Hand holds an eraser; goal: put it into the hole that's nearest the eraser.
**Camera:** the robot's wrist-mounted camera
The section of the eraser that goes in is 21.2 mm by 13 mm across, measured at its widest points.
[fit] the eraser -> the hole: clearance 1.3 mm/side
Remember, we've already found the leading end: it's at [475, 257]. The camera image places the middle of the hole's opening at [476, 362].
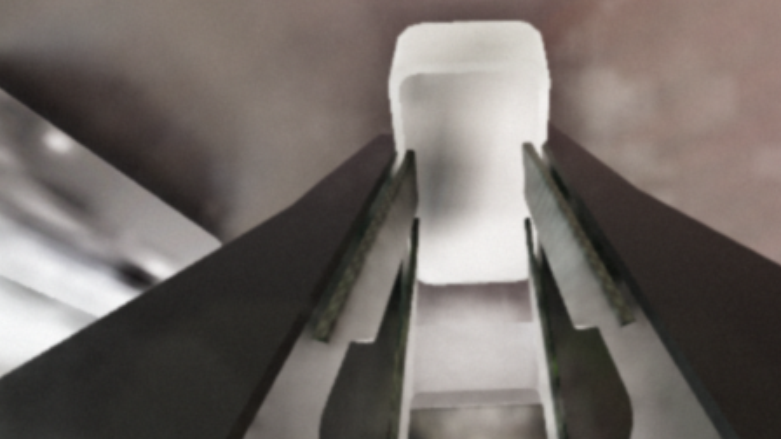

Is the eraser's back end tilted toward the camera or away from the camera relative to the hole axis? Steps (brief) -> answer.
If it were straight, the eraser would be seen about 47° from end-on
It's seen about 43° from end-on
Its back end leans 47 - 43 = 4° toward the camera, so its leading end points away from the camera
Final answer: toward

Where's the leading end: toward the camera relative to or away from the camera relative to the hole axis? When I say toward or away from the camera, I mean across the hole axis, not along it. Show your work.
Leading end at [475, 257], hole at [476, 362]
Gap along the axis ≈ 8.3 mm
Pushed straight in, it lands at [475, 291]
Its miss has a component of 70.6 px away from the camera
Scale that way ≈ 4.61 px/mm
Offset = 70.6 / 4.61 = 15.3 mm
Final answer: away

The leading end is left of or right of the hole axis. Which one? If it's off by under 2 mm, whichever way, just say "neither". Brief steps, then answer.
Leading end at [475, 257], hole at [476, 362]
Gap along the axis ≈ 8.3 mm
Pushed straight in, it lands at [475, 291]
Its miss has a component of 0.5 px left
Scale that way ≈ 5.86 px/mm
Offset = 0.5 / 5.86 = 0.1 mm
Final answer: neither

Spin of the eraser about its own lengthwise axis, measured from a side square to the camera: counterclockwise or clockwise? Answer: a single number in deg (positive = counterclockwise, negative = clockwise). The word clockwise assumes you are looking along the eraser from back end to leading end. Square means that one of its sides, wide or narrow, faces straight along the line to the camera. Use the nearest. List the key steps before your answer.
Across its leading end, its midline runs from [420, 259] to [529, 255]
Square to the camera, that would run from [420, 260] to [529, 254]
So it's rolled about 1° clockwise
Final answer: -1

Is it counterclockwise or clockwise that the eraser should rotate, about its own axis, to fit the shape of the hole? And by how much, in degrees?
1° counterclockwise

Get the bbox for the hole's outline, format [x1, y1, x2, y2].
[396, 321, 556, 409]

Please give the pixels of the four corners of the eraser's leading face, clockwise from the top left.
[423, 232], [526, 229], [532, 285], [418, 288]

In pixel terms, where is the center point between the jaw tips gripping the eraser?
[473, 172]

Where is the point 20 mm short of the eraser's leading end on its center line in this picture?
[471, 168]

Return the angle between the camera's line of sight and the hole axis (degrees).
38
